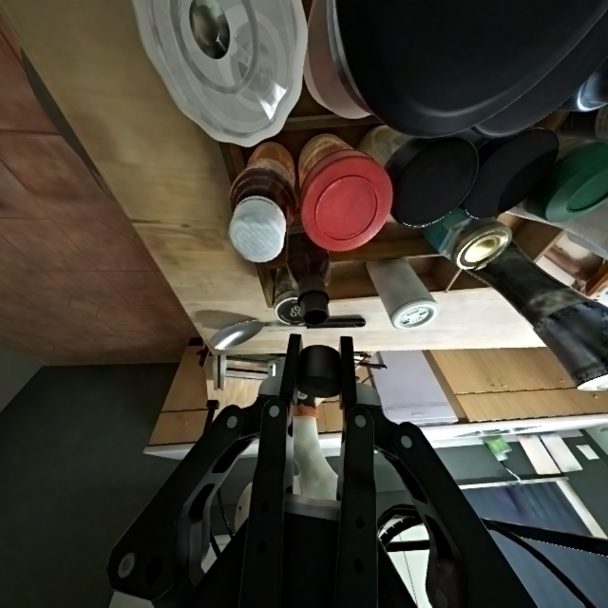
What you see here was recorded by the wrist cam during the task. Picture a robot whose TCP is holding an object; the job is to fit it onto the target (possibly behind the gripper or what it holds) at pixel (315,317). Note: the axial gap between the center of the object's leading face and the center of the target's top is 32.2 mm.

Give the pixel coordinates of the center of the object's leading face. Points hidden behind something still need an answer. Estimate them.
(320, 356)
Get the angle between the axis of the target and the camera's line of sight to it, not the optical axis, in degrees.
52
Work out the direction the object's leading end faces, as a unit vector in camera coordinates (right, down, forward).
[0.11, -0.68, 0.72]
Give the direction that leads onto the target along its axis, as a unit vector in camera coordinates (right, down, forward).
[-0.06, -0.74, 0.68]
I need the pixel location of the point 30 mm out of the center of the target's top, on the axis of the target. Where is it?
(320, 354)
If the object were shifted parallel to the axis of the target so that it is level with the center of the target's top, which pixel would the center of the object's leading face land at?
(315, 317)
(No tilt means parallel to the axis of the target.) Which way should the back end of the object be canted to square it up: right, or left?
It should be canted right.
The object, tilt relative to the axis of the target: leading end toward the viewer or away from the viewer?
Away
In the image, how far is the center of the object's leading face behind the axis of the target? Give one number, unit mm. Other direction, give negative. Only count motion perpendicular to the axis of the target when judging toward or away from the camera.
0
